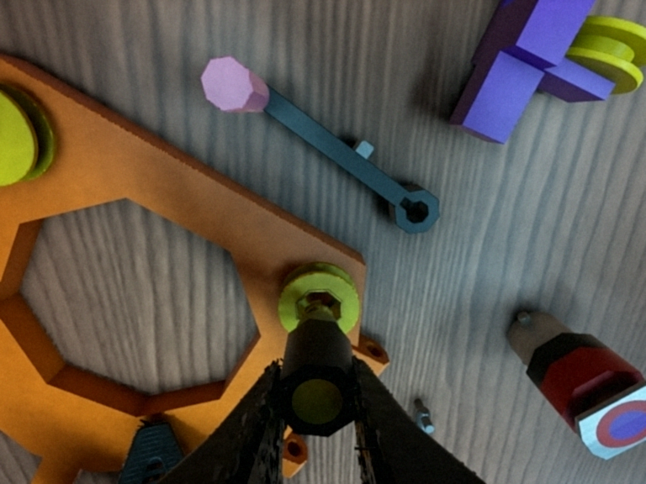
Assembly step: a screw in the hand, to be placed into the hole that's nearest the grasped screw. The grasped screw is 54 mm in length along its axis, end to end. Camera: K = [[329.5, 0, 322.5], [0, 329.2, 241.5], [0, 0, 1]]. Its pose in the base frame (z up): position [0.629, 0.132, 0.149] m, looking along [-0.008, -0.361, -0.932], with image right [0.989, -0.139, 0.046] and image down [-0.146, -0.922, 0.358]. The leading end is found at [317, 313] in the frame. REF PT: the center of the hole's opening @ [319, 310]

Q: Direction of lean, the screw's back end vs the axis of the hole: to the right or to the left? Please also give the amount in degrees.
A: 1° left
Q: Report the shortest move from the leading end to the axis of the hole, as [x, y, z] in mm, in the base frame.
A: [0.5, 0.1, 0.0]
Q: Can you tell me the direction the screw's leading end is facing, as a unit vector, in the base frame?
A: [0.01, -0.16, -0.99]
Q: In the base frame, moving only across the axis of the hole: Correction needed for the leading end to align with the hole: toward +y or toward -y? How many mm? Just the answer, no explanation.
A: 0.1 mm +y
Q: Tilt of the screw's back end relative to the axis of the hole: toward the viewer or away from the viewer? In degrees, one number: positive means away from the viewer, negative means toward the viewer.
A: -9
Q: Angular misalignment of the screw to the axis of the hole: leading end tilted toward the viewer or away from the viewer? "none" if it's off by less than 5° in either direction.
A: away
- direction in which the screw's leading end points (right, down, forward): [-0.01, -0.21, 0.98]
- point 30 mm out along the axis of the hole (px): [322, 360]
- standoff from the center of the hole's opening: 1.6 mm
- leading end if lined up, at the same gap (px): [319, 312]
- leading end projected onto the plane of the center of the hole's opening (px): [317, 310]
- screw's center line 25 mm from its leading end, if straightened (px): [320, 354]
